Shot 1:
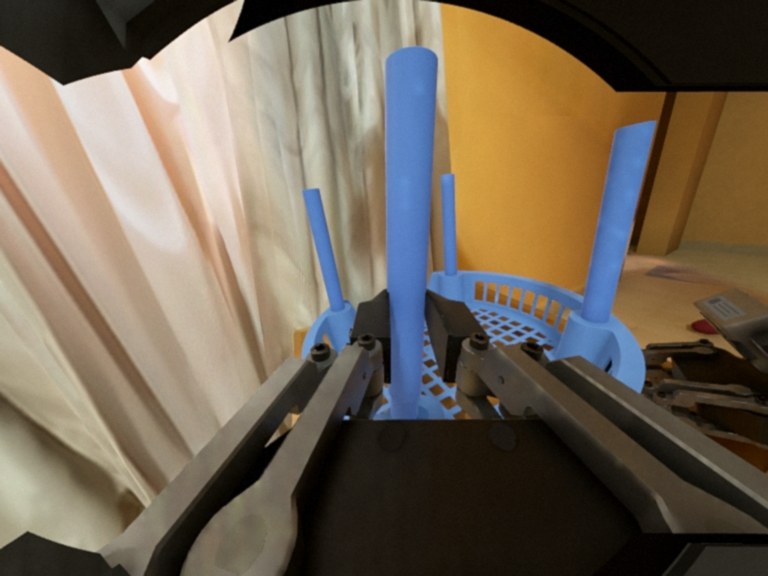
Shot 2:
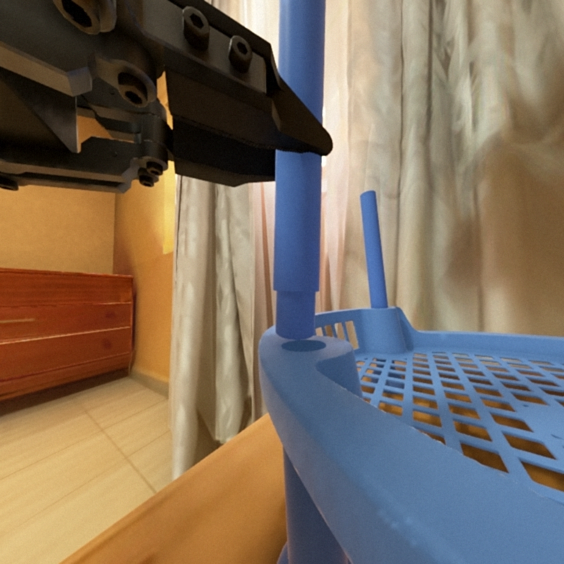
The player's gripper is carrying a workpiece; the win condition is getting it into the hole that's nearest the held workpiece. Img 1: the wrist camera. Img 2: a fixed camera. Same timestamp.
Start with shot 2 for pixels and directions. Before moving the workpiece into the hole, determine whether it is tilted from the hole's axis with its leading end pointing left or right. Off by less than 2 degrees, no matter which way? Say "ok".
Left
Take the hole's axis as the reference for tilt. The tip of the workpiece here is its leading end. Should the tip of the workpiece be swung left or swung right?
It should be swung right.
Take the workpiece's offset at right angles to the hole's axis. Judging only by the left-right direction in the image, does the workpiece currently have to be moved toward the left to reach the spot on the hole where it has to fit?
No
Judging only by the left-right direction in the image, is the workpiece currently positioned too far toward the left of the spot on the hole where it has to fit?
Yes
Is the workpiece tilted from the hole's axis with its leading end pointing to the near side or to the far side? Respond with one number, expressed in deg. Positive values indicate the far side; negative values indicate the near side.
5
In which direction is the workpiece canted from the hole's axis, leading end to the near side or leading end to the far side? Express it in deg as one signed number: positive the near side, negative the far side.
-5
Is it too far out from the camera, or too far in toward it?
Too far out from the camera, 6.4 mm.
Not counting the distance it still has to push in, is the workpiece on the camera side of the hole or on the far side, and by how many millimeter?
On the far side, 6.4 mm.
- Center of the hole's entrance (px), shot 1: (415, 416)
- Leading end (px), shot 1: (404, 413)
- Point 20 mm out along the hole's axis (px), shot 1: (412, 394)
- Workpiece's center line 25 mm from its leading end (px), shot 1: (404, 383)
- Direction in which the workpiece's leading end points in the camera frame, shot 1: [0.01, 0.94, 0.33]
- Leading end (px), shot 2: (294, 334)
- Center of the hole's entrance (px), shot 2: (303, 345)
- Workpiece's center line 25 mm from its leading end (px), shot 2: (296, 279)
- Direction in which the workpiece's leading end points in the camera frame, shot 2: [-0.02, 1.00, 0.00]
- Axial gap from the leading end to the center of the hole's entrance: 3.4 mm
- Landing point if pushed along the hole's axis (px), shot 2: (295, 341)
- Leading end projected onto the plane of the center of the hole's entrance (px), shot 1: (404, 417)
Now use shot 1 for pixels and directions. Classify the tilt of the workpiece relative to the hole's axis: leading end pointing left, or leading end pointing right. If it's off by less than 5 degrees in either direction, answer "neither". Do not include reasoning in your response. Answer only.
Left
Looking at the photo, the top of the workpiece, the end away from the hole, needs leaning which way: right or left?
left
